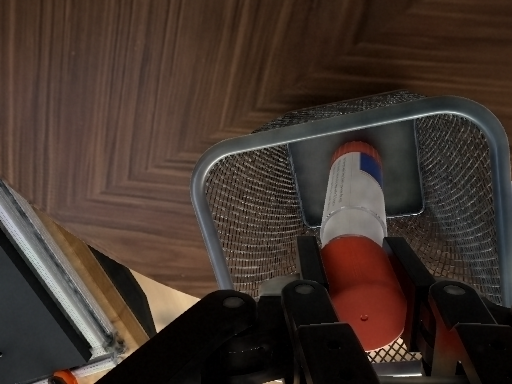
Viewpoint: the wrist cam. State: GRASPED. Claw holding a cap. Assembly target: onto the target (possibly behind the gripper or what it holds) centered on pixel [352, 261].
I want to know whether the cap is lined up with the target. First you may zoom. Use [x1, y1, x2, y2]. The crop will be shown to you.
[270, 180, 440, 350]
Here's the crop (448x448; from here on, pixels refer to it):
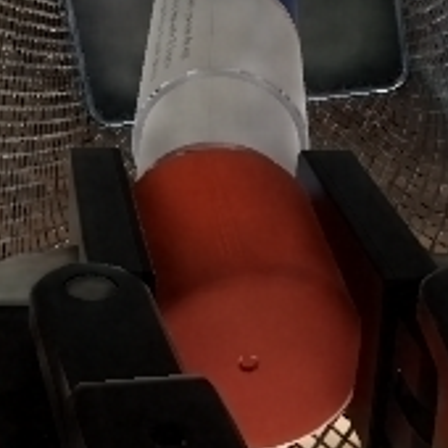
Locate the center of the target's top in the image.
(216, 215)
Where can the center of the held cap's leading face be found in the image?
(212, 237)
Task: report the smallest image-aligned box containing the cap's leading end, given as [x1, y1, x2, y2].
[109, 147, 316, 322]
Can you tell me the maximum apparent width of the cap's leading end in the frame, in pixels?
208 px
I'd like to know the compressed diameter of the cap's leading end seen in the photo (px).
173 px
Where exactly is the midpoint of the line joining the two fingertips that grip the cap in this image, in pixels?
(205, 217)
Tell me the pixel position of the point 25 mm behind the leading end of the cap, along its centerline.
(247, 359)
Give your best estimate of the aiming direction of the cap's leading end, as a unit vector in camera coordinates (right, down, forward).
[0.02, -0.39, 0.92]
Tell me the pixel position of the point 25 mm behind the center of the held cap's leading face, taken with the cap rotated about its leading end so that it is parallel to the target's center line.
(207, 361)
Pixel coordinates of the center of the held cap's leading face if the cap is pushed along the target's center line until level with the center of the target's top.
(213, 205)
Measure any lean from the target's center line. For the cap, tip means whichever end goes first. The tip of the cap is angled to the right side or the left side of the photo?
It is angled to the left side.
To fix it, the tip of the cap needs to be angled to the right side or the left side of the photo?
It needs to be angled to the right side.
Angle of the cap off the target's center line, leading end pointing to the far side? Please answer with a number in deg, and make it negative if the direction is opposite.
+1
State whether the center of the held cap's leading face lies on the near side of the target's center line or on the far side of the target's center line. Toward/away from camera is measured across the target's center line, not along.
near side
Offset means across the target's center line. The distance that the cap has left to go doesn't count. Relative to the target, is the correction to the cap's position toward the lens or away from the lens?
Away from the lens
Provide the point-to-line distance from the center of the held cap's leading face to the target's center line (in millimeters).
1.6 mm
